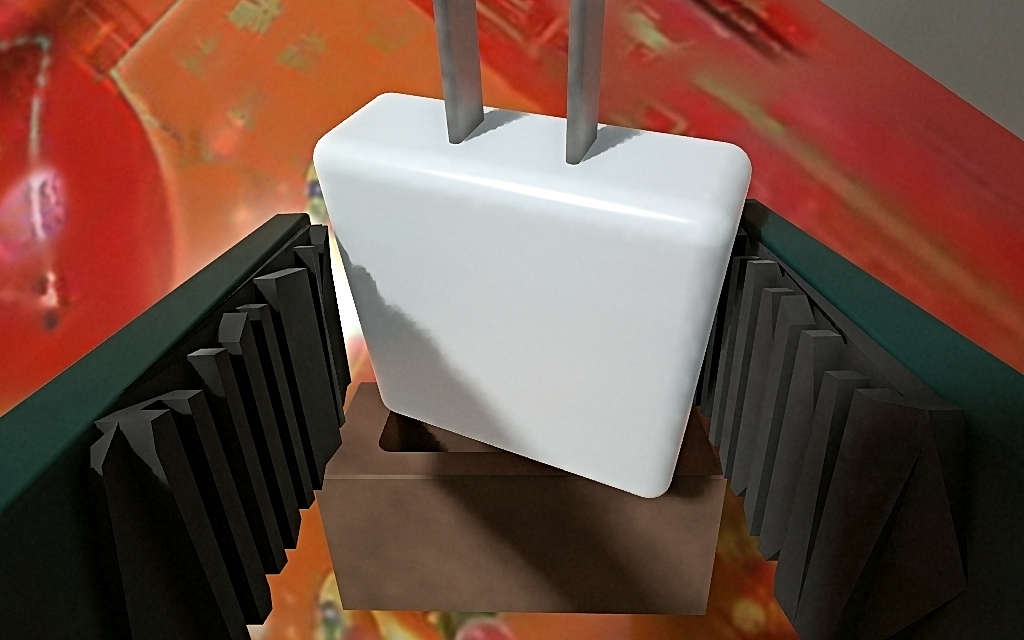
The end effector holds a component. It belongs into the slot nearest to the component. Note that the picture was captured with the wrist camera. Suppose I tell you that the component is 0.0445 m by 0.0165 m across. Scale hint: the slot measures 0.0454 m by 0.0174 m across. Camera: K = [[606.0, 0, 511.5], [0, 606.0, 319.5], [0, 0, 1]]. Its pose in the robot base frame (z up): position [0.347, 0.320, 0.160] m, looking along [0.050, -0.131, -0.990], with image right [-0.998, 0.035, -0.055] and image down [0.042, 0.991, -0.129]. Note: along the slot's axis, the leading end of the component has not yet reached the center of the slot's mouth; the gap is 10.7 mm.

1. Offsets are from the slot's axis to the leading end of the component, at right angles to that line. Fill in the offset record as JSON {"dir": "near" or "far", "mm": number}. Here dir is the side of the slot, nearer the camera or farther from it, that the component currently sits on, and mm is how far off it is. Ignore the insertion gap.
{"dir": "near", "mm": 13.9}
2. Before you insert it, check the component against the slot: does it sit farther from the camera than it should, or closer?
Closer
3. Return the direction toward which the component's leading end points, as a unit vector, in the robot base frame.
[0.03, 0.63, -0.77]
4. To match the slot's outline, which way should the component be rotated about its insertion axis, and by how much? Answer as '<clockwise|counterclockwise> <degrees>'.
counterclockwise 22
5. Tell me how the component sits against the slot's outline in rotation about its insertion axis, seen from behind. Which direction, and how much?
Clockwise, 22 degrees
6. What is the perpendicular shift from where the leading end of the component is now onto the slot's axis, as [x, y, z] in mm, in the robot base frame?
[3.9, -7.8, -11.3]
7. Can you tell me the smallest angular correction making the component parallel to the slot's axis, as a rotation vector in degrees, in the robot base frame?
[16, 0, 0]
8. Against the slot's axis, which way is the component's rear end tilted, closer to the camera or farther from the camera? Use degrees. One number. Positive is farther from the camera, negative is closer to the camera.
-16
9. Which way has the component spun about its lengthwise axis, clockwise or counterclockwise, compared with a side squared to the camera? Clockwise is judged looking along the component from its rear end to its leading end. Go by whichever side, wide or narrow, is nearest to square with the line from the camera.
Clockwise
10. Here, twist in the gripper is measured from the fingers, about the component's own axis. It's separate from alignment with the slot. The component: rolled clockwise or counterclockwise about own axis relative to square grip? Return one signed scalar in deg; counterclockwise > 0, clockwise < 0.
-24
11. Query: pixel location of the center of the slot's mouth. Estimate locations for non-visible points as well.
(509, 421)
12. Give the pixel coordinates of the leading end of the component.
(530, 417)
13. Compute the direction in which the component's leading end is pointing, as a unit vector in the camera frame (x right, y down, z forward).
[0.04, 0.73, 0.68]
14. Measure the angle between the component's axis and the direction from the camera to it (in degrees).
38°
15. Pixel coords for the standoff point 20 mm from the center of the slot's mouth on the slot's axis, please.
(505, 322)
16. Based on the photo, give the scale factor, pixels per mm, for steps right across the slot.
5.5
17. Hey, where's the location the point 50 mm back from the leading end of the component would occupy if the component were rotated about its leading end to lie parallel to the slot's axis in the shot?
(520, 63)
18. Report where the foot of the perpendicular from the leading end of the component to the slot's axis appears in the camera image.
(507, 370)
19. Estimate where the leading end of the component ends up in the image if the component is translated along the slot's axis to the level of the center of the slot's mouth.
(531, 472)
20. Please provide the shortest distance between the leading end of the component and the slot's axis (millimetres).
14.3 mm
